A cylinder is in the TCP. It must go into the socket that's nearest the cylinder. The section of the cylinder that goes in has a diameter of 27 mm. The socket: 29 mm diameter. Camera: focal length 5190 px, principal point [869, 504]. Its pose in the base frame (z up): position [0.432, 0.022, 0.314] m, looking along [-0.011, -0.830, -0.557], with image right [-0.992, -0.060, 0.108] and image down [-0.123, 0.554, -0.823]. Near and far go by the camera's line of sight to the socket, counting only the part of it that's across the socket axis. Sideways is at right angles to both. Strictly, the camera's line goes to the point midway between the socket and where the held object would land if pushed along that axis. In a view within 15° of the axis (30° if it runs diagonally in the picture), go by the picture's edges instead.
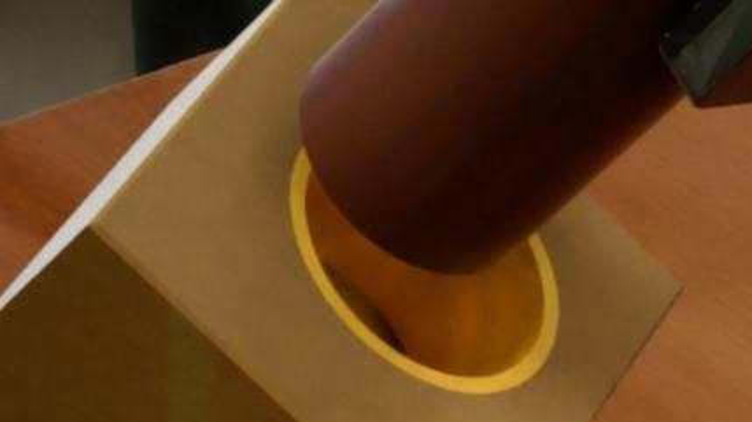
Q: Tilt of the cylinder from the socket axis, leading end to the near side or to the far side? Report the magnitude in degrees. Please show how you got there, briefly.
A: Leading end at [413, 159]
20 mm back along its center line: [526, 53]
If it were straight, that would be at [530, 52]
The difference has a component of 2.7 px to the near side
At about 6.33 px/mm, that's 2.7 / 6.33 = 0.4 mm
Its tail end leans asin(0.4 / 20) = 1° that way, so its leading end points to the far side
Answer: far side, 1°
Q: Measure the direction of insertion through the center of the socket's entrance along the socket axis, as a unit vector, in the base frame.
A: [0.55, -0.21, -0.81]
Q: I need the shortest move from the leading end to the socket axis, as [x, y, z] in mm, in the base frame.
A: [-5.7, 2.4, -4.5]
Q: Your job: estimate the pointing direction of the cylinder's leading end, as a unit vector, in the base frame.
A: [0.54, -0.23, -0.81]
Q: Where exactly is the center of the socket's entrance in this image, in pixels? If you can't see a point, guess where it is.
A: [426, 252]
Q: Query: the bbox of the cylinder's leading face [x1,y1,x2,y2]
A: [298, 44, 525, 277]
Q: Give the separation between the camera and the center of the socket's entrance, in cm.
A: 52.4 cm
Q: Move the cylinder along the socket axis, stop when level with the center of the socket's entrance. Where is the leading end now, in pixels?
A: [375, 194]
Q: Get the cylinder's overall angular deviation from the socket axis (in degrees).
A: 1°
